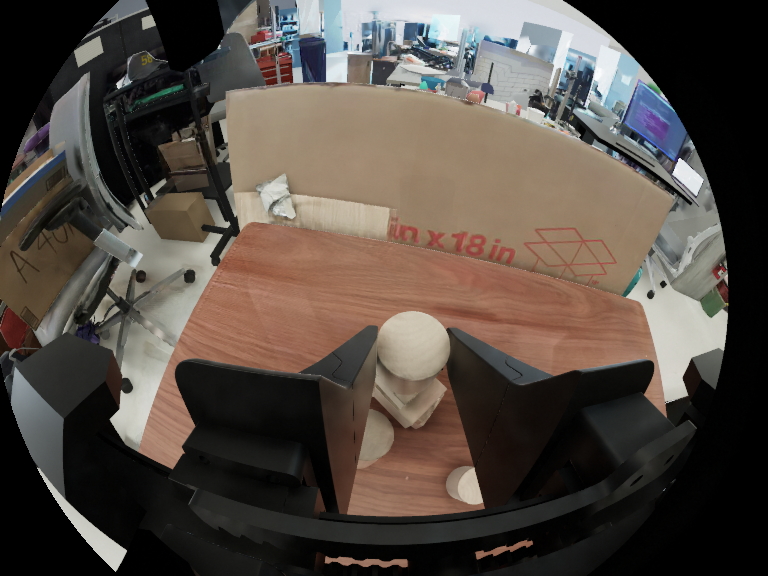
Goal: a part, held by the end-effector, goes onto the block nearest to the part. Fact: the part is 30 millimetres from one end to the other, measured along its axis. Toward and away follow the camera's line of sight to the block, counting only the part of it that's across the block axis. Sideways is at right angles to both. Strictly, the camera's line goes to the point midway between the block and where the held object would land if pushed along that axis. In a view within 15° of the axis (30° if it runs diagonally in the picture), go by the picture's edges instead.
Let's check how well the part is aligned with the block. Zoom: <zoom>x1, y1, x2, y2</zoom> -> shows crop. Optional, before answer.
<zoom>310, 280, 470, 440</zoom>
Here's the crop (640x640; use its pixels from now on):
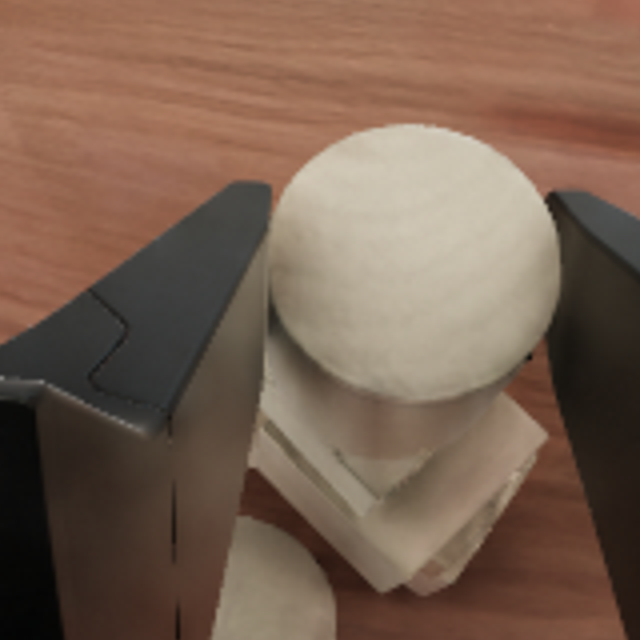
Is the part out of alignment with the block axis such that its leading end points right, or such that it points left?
right
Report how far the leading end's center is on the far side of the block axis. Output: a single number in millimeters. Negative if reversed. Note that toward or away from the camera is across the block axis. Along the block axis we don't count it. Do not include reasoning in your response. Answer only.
-2.6
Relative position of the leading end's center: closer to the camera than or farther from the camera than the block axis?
closer
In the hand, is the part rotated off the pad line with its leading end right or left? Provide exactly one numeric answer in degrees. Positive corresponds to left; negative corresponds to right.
0
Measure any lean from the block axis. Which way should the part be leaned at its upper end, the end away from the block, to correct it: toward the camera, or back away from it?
Back away from it
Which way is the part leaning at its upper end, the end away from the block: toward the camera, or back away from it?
Toward the camera
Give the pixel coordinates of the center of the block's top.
(382, 346)
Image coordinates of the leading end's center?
(386, 345)
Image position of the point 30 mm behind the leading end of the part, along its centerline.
(418, 254)
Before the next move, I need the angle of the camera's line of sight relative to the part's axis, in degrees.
18°
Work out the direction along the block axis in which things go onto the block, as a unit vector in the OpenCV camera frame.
[-0.07, 0.57, 0.82]
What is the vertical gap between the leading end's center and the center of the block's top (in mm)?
8.2 mm
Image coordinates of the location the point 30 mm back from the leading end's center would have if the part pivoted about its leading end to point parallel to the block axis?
(430, 249)
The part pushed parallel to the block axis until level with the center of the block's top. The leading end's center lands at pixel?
(377, 364)
